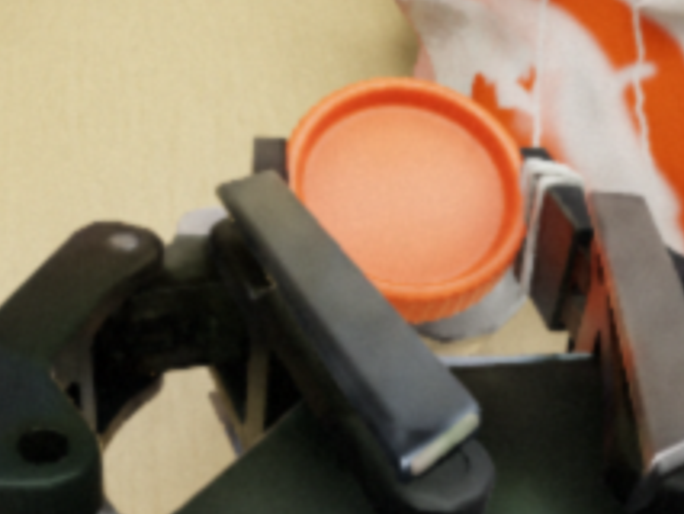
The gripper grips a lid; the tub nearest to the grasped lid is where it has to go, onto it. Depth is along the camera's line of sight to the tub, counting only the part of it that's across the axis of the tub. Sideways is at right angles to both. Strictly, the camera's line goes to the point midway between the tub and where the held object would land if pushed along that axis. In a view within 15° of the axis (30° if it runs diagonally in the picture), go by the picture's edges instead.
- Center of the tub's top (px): (439, 249)
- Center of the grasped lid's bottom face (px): (400, 204)
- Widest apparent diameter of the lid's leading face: 251 px
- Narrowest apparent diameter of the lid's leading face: 219 px
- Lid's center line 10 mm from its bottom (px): (409, 179)
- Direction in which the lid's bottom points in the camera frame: [0.01, 0.59, 0.81]
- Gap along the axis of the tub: 17 mm
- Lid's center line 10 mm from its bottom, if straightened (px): (411, 176)
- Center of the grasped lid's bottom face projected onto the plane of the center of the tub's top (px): (382, 246)
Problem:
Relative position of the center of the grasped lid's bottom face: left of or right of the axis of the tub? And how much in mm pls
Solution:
Left, 12 mm
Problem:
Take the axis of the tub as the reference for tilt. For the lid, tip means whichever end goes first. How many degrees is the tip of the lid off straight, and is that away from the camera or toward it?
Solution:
5.1°, away from the camera
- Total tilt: 5.2°
